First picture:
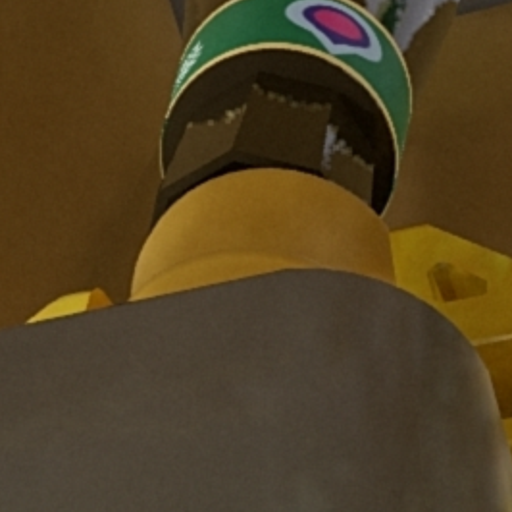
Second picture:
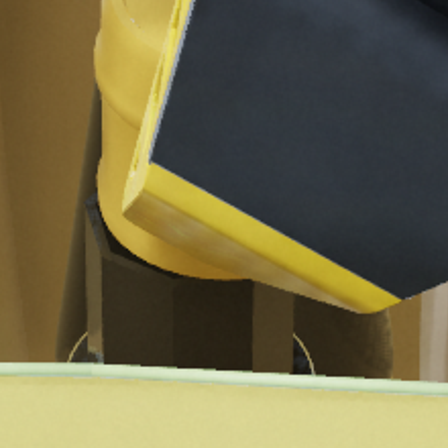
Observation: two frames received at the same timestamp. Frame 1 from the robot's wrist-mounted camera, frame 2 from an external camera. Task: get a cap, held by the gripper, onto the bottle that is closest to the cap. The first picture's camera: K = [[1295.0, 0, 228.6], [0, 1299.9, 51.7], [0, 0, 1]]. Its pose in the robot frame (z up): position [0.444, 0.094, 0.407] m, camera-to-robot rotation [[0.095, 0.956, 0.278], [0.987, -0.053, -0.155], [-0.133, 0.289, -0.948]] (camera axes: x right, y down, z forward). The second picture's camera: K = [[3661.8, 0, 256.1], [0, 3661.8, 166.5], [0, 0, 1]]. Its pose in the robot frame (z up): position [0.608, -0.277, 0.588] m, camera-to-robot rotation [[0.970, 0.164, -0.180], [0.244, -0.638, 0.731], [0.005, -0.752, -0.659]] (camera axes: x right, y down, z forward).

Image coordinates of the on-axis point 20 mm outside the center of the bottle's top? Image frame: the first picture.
(231, 339)
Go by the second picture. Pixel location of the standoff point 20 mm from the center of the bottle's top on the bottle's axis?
(189, 98)
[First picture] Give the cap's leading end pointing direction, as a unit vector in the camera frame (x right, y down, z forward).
[0.12, -0.29, 0.95]
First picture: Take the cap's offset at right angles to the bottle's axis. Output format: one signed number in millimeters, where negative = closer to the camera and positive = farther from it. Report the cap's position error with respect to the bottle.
3.2
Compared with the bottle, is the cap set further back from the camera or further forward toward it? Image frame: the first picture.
Further back
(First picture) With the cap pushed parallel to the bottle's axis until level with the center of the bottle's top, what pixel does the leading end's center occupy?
(275, 288)
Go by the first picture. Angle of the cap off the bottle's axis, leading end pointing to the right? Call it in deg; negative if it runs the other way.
-1
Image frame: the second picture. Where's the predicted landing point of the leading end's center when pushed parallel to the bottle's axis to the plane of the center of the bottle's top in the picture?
(225, 207)
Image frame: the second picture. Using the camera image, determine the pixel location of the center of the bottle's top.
(190, 214)
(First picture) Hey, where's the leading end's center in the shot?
(273, 297)
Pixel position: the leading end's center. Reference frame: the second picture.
(225, 194)
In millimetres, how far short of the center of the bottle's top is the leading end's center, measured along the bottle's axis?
2.3 mm
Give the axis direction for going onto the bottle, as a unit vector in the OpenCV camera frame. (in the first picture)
[0.13, -0.29, 0.95]
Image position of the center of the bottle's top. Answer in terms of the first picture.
(252, 258)
